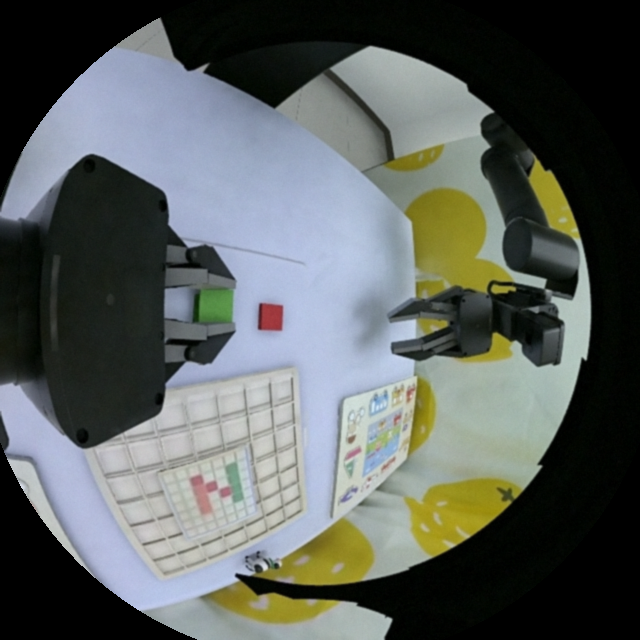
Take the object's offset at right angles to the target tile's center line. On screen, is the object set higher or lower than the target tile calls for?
higher

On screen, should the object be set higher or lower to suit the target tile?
lower

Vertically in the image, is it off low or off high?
High

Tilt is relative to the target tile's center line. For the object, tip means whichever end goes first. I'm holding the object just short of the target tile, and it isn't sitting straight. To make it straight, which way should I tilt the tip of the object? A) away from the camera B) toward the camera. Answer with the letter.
B
